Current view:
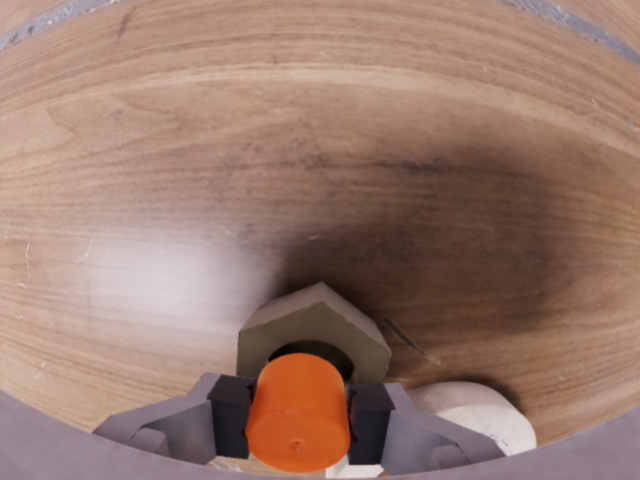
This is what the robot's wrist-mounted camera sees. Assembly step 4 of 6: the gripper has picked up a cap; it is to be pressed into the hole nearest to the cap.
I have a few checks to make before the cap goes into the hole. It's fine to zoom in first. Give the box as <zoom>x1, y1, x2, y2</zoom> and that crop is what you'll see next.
<zoom>200, 270, 410, 480</zoom>
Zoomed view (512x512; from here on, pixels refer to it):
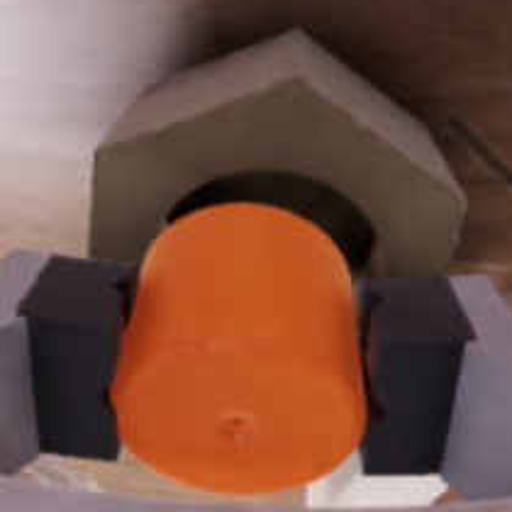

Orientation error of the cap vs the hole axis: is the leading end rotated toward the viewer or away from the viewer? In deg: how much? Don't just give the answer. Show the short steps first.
If it were straight, the cap would be seen about 30° from end-on
It's seen about 38° from end-on
Its rear end leans 38 - 30 = 8° away from the viewer, so its leading end points toward the viewer
Answer: Toward, 8°

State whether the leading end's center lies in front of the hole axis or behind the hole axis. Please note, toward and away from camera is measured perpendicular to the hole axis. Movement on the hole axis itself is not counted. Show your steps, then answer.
Leading end at x=245, y=289, hole at x=266, y=277
Gap along the axis ≈ 7.7 mm
Pushed straight in, it lands at x=249, y=262
Its miss has a component of 13.2 px toward the viewer
Scale that way ≈ 6.26 px/mm
Offset = 13.2 / 6.26 = 2.1 mm
Answer: In front

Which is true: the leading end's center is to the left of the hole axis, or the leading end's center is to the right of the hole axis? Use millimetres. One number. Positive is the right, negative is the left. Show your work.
Leading end at x=245, y=289, hole at x=266, y=277
Gap along the axis ≈ 7.7 mm
Pushed straight in, it lands at x=249, y=262
Its miss has a component of 19.3 px to the left
Scale that way ≈ 7.35 px/mm
Offset = 19.3 / 7.35 = 2.6 mm
Answer: -2.6

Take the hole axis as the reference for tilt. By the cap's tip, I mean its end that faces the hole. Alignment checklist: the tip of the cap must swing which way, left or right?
right

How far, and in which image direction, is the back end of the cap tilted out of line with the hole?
2° to the right
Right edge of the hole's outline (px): x=383, y=286
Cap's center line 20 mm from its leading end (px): x=238, y=399
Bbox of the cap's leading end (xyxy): [141, 202, 350, 362]
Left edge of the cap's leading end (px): x=141, y=277
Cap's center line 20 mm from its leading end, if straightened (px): x=233, y=378
